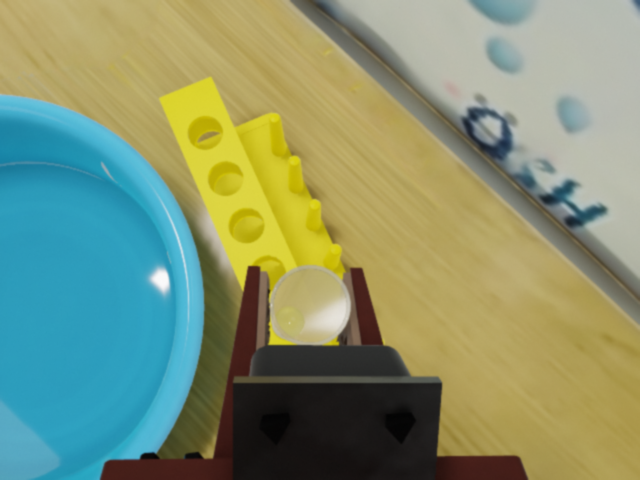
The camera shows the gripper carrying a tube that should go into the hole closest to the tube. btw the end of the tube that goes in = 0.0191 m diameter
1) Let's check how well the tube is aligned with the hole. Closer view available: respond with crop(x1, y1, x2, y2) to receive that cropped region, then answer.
crop(250, 260, 350, 360)
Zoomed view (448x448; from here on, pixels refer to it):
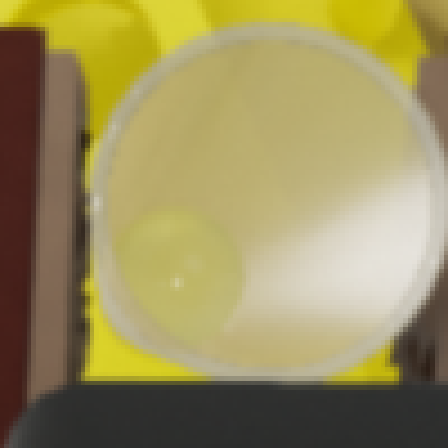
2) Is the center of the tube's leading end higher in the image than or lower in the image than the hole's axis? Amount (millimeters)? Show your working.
Leading end at (173, 280), hole at (176, 280)
Gap along the axis ≈ 5.3 mm
Pushed straight in, it lands at (174, 280)
Its miss has a component of 0.2 px down in the image
Scale that way ≈ 7.72 px/mm
Offset = 0.2 / 7.72 = 0.0 mm
Final answer: 0.0 mm
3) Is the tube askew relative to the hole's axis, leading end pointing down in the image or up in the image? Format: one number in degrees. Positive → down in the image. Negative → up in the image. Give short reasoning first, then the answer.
Leading end at (173, 280)
50 mm back along its center line: (184, 270)
If it were straight, that would be at (161, 273)
The difference has a component of 2.4 px up in the image
At about 9.18 px/mm, that's 2.4 / 9.18 = 0.3 mm
Its back end leans asin(0.3 / 50) = 0° that way
Final answer: 0
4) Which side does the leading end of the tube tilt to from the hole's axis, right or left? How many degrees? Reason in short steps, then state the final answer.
Leading end at (173, 280)
50 mm back along its center line: (184, 270)
If it were straight, that would be at (161, 273)
The difference has a component of 23.4 px right
At about 9.11 px/mm, that's 23.4 / 9.11 = 2.6 mm
Its back end leans asin(2.6 / 50) = 3° that way, so its leading end points left
Final answer: left, 3 degrees
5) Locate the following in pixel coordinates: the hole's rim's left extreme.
(93, 280)
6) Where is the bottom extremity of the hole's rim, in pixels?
(176, 365)
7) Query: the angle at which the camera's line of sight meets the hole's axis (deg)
2 degrees
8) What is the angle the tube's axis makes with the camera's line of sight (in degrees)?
2 degrees
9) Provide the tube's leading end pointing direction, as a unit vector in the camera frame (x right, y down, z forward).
[-0.08, 0.16, 0.98]
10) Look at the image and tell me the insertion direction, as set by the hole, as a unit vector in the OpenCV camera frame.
[-0.03, 0.16, 0.99]
